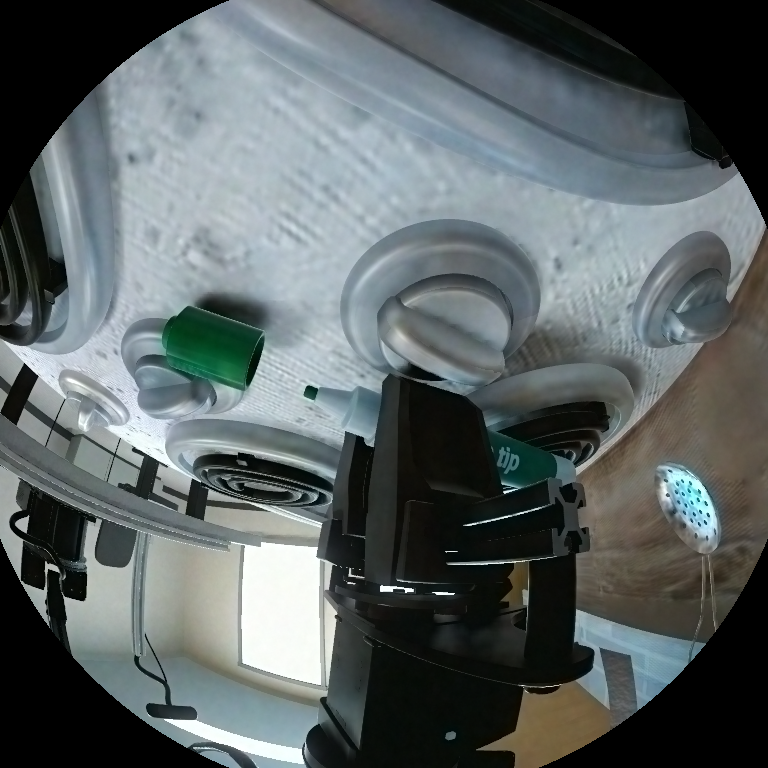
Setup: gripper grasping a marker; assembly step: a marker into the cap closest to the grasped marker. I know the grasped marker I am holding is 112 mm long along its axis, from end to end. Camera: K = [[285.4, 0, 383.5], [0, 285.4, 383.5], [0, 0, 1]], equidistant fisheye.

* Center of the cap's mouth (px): [255, 361]
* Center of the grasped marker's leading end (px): [304, 390]
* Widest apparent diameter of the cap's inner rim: 53 px
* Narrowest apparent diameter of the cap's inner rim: 8 px
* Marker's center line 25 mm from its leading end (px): [385, 420]
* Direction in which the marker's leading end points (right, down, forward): [-0.90, -0.36, -0.25]
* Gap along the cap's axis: 15.4 mm
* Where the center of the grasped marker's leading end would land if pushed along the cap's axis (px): [253, 373]
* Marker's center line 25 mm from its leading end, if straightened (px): [385, 415]

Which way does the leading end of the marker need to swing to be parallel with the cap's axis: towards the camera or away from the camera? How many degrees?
2 deg towards

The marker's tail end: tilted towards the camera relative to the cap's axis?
Yes

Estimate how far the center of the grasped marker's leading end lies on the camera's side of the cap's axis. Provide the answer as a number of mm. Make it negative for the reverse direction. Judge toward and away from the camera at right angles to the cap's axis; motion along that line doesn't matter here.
-3.0

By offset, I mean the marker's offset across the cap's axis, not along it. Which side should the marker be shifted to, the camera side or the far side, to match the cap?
The camera side, 3.0 mm.

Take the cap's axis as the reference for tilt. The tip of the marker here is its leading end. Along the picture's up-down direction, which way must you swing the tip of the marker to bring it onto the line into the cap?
Downward
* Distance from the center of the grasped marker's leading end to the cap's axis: 4.5 mm
